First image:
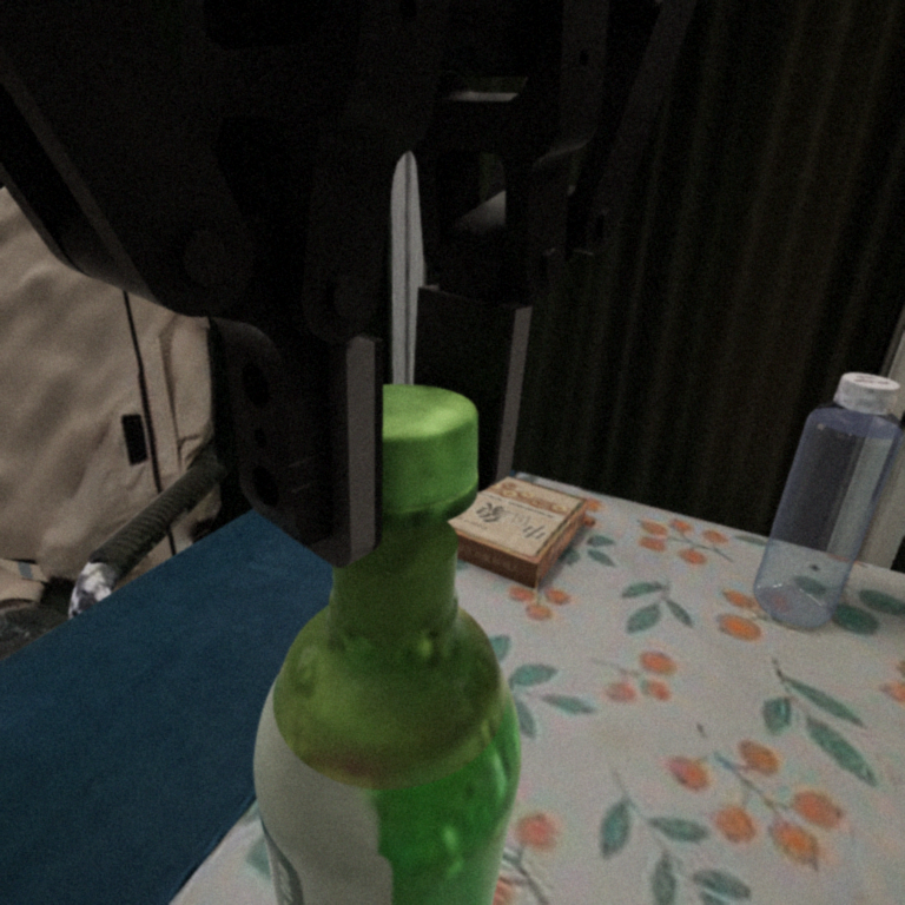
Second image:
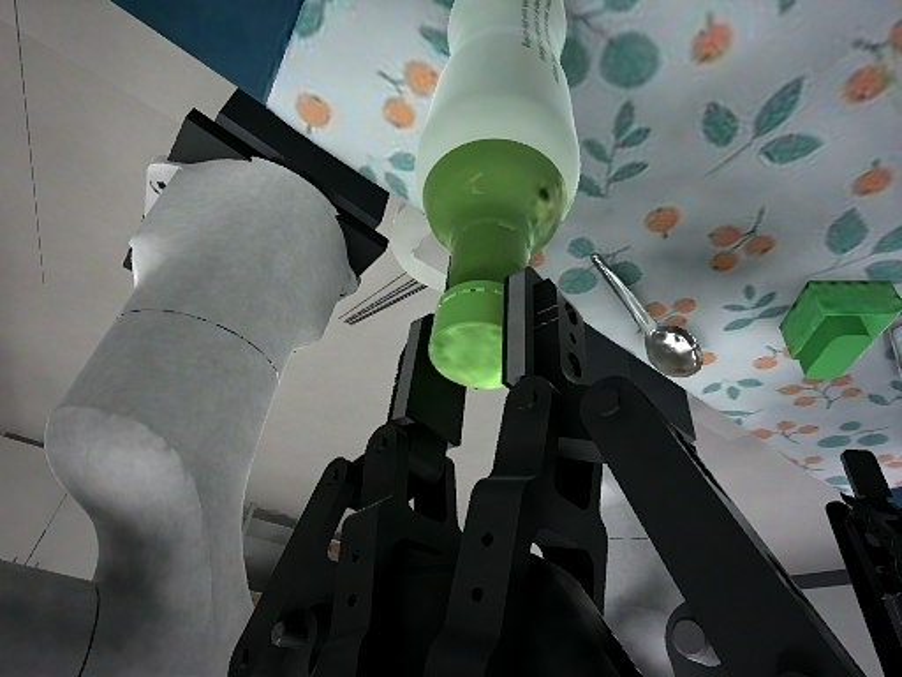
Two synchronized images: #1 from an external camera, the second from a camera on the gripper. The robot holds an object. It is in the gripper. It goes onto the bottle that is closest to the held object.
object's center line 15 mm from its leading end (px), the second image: (480, 355)
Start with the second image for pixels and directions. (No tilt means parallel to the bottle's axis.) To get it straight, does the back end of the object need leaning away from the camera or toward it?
Away from the camera
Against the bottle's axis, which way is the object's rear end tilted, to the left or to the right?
left
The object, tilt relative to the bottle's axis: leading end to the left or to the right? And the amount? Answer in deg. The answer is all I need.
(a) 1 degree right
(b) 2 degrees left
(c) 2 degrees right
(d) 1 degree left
c
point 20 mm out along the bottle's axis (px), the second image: (483, 333)
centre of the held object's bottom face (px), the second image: (485, 317)
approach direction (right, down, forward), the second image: [0.10, -0.78, 0.61]
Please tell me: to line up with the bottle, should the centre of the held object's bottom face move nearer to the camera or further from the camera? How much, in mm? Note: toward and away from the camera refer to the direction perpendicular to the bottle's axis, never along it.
nearer, 2.0 mm
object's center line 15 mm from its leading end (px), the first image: (395, 416)
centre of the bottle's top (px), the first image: (395, 537)
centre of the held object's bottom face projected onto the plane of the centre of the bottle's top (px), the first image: (396, 543)
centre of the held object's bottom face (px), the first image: (397, 490)
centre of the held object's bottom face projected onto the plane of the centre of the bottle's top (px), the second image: (487, 288)
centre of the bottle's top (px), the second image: (487, 284)
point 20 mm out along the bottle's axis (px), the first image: (397, 447)
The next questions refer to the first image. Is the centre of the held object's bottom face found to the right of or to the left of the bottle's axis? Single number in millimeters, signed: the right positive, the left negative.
0.2
